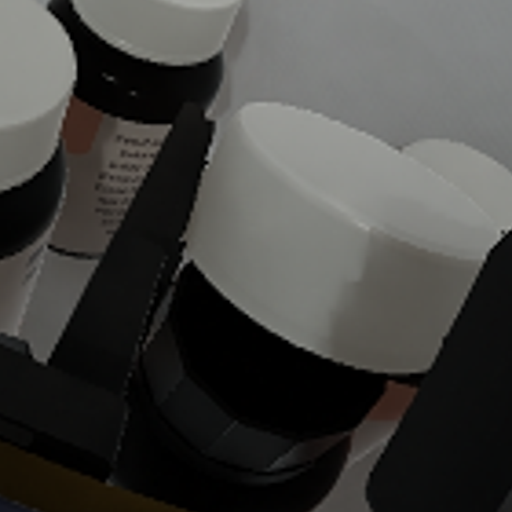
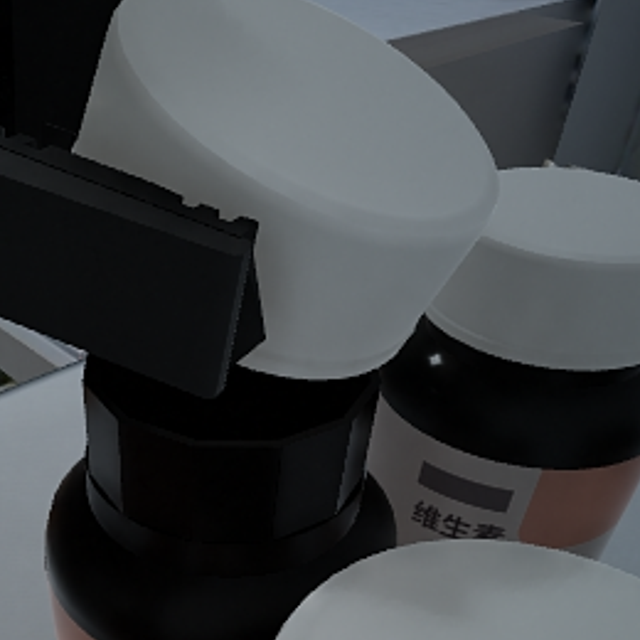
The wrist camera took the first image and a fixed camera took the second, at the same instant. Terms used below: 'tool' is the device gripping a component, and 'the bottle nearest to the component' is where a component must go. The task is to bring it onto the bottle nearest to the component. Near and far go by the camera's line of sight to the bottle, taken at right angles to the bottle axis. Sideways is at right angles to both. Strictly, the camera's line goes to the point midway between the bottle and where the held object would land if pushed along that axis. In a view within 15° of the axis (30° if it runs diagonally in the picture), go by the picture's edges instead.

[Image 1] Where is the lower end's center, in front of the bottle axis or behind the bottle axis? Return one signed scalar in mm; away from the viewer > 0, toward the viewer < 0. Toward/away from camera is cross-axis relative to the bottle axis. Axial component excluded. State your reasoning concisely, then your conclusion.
Image 1: lower end at [318, 275], bottle at [284, 333]
Image 2: lower end at [247, 238], bottle at [228, 361]
Let g be the gap along the axis, d the offset away from image 1's camera, and s the offset to the right in image 1
s ≈ -1.9 mm
In image 1 it looks 10.8 mm out along the axis: 0.63 g + 0.77 d + 0.01 s = 10.8
In image 2 it looks 15.4 mm out along the axis: 0.87 g - 0.38 d - 0.31 s = 15.4
Solving: g = 17.1 mm, d = 0.1 mm
=> +0.1
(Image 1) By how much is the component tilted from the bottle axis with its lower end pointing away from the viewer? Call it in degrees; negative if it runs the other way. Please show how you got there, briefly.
Lower end at [318, 275]
10 mm back along its center line: [348, 224]
If it were straight, that would be at [348, 239]
The difference has a component of 15.8 px away from the viewer
At about 4.32 px/mm, that's 15.8 / 4.32 = 3.7 mm
Its rear end leans asin(3.7 / 10) = 22° that way, so its lower end points toward the viewer
=> -22
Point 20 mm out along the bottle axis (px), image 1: [336, 272]
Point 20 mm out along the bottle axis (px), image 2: [236, 217]
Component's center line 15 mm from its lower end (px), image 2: [302, 127]
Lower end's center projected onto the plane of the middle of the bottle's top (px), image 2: [239, 357]
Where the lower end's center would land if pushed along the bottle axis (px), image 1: [275, 326]
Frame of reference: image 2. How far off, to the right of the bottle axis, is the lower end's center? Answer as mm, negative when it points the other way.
+1.5
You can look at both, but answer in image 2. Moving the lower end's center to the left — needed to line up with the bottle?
Yes
